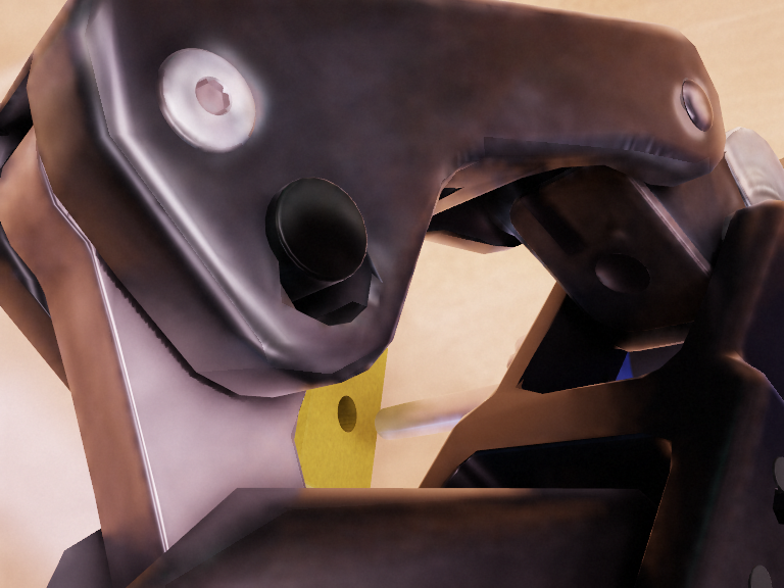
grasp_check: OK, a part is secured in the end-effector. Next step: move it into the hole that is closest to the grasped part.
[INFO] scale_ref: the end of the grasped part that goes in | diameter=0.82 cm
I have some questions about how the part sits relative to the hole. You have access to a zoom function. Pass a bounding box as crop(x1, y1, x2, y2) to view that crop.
crop(280, 350, 490, 560)
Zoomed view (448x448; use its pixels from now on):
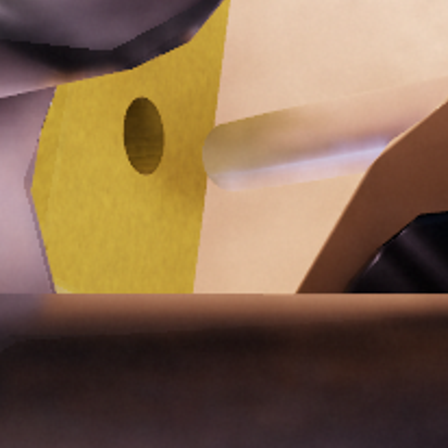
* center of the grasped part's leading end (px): (229, 157)
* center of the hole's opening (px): (144, 135)
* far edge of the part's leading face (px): (256, 153)
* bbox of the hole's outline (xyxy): [123, 96, 164, 175]
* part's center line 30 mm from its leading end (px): (413, 123)
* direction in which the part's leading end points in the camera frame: [-0.61, 0.23, 0.76]
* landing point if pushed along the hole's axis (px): (144, 162)
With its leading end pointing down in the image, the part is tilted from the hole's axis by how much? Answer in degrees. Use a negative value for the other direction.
4
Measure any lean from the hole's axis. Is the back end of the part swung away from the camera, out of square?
No
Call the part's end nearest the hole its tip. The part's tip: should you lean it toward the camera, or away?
toward
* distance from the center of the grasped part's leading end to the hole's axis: 3.0 mm
